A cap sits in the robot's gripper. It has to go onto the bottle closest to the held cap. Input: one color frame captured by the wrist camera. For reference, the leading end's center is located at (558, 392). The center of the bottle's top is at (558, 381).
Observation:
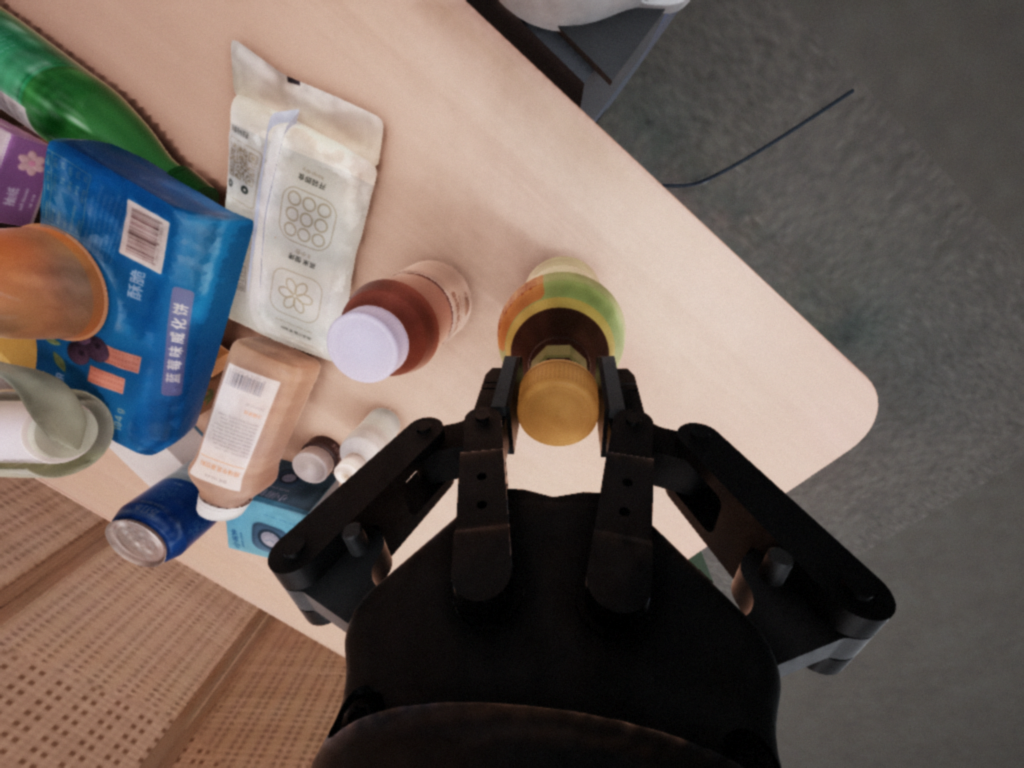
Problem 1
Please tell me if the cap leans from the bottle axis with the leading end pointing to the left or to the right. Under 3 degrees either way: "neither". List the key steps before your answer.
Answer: Leading end at (558, 392)
10 mm back along its center line: (557, 406)
If it were straight, that would be at (557, 403)
The difference has a component of 0.1 px to the left
At about 2.62 px/mm, that's 0.1 / 2.62 = 0.0 mm
Its rear end leans asin(0.0 / 10) = 0° that way
Final answer: neither
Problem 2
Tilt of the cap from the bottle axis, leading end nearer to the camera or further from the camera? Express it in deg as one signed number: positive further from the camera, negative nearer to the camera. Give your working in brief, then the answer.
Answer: If it were straight, the cap would be seen about 25° from end-on
It's seen about 31° from end-on
Its rear end leans 31 - 25 = 6° further from the camera, so its leading end points nearer to the camera
Final answer: -6
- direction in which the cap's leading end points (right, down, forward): [0.12, -0.50, 0.86]
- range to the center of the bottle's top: 17.5 cm
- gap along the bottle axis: 10.7 mm
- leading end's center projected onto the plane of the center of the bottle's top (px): (558, 382)
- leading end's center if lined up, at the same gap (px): (558, 392)
